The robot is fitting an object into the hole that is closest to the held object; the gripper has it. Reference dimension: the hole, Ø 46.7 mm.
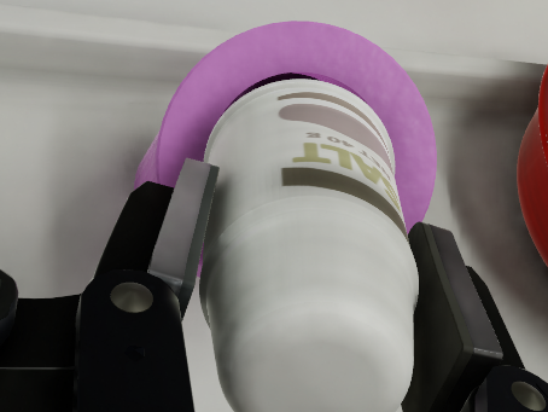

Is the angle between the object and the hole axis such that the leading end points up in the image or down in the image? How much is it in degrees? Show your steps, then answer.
Leading end at (298, 168)
50 mm back along its center line: (309, 295)
If it were straight, that would be at (334, 211)
The difference has a component of 87.7 px down in the image
At about 5.9 px/mm, that's 87.7 / 5.9 = 14.9 mm
Its rear end leans asin(14.9 / 50) = 17° that way, so its leading end points up in the image
=> 17° up
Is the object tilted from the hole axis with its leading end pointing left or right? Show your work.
Leading end at (298, 168)
50 mm back along its center line: (309, 295)
If it were straight, that would be at (334, 211)
The difference has a component of 22.9 px left
At about 5.94 px/mm, that's 22.9 / 5.94 = 3.9 mm
Its rear end leans asin(3.9 / 50) = 4° that way, so its leading end points right
=> Right
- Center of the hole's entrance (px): (299, 163)
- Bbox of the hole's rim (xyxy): [207, 72, 388, 253]
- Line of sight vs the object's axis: 25°
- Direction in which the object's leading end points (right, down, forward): [-0.01, -0.37, 0.93]
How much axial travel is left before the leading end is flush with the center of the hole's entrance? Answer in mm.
Can't tell exactly from nearly end-on: about 1 to 19 mm. A look from the side would settle it.
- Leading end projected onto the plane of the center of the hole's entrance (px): (294, 163)
